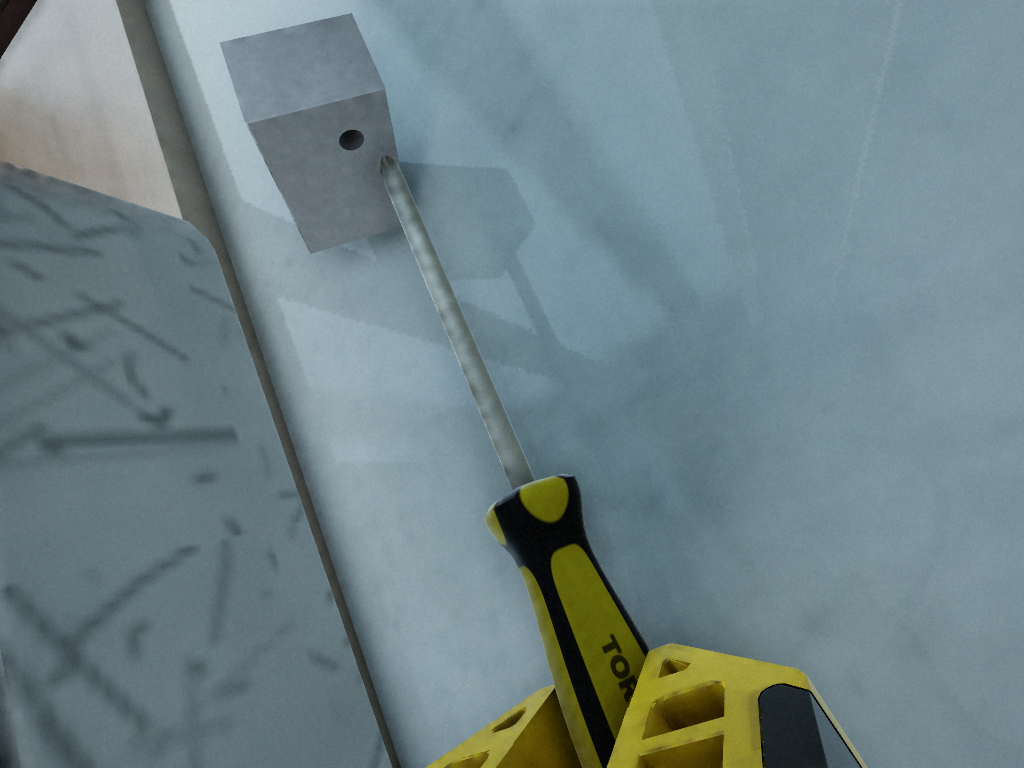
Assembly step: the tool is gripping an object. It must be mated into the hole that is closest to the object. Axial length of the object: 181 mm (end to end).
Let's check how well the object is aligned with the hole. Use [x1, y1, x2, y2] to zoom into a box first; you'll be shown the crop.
[310, 100, 460, 250]
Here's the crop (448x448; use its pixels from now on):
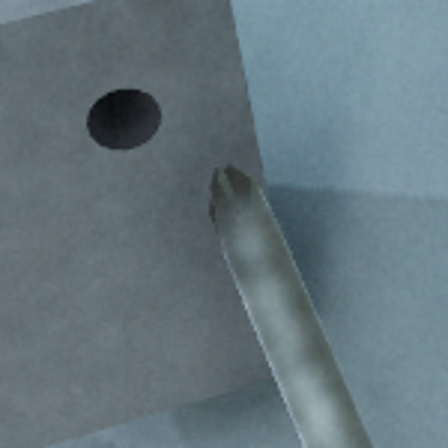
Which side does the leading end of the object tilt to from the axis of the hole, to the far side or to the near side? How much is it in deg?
near side, 1°
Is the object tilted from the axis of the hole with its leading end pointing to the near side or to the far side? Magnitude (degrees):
near side, 1°
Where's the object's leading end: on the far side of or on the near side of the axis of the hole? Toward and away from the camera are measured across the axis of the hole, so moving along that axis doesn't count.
far side
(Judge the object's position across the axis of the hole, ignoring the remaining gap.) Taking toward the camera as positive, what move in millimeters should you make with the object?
3.4 mm
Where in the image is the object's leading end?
x=222, y=171
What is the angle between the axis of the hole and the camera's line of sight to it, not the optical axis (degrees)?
44°
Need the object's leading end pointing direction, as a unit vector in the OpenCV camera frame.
[-0.39, -0.87, 0.31]
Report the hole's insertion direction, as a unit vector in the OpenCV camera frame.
[-0.38, -0.87, 0.32]
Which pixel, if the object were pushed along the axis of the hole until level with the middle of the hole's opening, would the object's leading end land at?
x=202, y=125
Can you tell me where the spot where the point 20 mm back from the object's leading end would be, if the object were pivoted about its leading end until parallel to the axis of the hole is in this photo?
x=298, y=351
